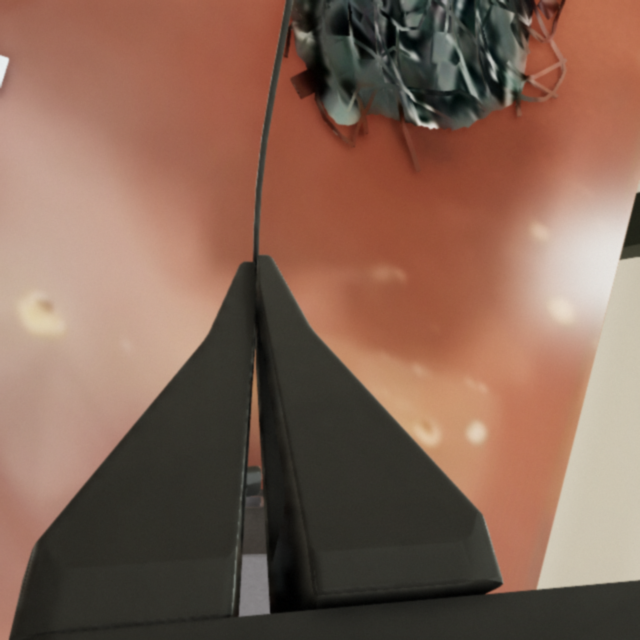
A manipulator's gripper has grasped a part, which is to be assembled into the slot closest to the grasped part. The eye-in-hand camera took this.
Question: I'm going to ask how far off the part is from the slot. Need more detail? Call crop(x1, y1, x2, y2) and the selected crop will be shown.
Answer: crop(180, 460, 280, 560)
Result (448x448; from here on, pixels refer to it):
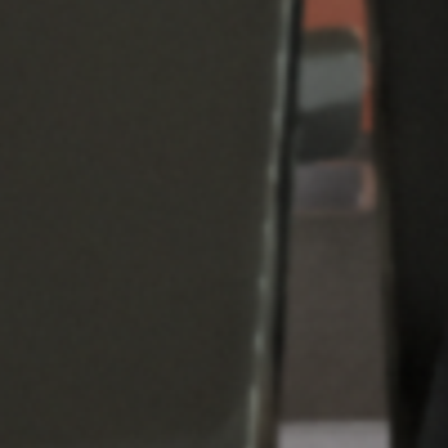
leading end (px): (280, 154)
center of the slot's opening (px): (274, 187)
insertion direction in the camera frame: [-0.07, 0.94, 0.34]
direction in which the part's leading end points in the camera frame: [-0.14, 0.86, 0.49]
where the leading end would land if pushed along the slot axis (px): (280, 171)
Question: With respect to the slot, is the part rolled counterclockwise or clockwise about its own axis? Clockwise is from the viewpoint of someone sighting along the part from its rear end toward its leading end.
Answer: counterclockwise
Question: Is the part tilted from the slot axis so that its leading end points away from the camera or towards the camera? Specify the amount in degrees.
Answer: away, 10°
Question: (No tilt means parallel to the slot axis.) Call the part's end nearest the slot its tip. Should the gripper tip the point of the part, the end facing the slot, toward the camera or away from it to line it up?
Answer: Toward the camera
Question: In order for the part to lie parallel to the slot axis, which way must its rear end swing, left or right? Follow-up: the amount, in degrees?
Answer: left, 3°
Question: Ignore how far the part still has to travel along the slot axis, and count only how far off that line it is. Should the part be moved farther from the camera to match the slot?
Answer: No
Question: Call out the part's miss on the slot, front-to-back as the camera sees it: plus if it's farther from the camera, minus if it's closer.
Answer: +2 mm
